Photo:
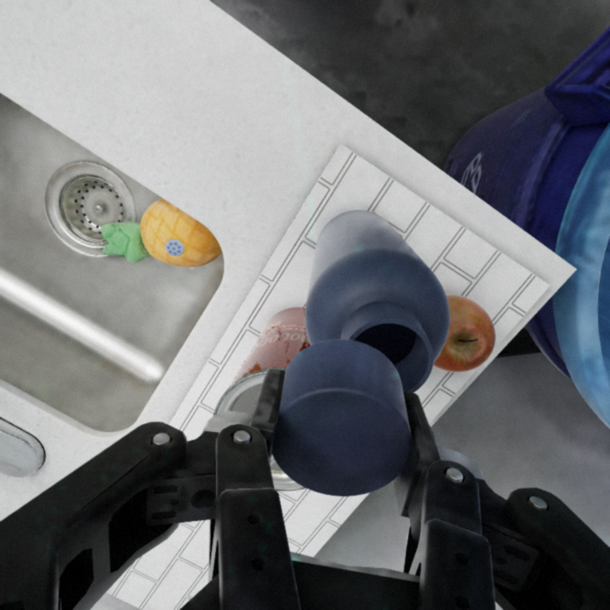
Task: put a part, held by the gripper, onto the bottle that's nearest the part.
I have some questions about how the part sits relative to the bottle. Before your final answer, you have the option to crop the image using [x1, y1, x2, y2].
[180, 210, 490, 520]
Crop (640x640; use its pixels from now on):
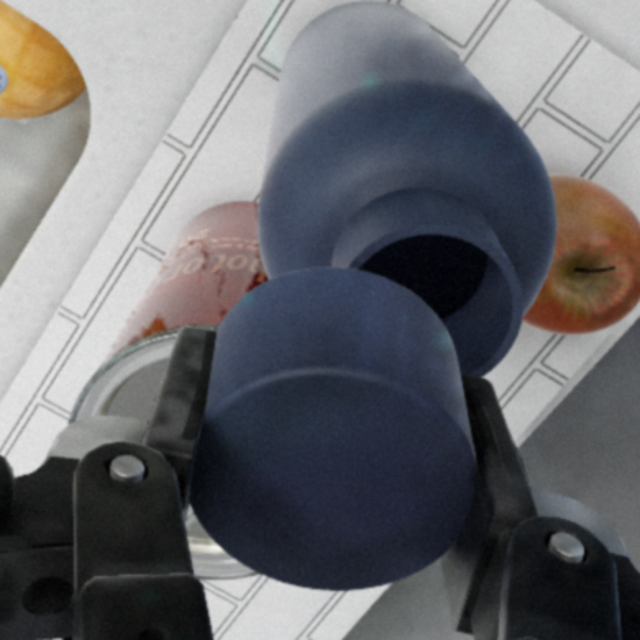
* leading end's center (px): (331, 371)
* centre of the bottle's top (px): (428, 311)
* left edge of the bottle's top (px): (334, 325)
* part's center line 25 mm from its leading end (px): (329, 474)
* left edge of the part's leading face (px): (212, 383)
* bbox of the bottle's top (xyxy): [334, 224, 522, 393]
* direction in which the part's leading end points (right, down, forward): [0.09, -0.43, 0.90]
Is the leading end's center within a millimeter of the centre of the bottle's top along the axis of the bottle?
no
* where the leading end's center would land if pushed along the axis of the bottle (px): (329, 311)
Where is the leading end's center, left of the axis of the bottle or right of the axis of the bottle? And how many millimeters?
left, 18.9 mm
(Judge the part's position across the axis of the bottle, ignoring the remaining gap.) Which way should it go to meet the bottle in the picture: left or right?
Right
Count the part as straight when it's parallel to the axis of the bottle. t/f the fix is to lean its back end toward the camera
true
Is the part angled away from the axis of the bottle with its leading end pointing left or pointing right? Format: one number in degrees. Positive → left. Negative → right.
-3
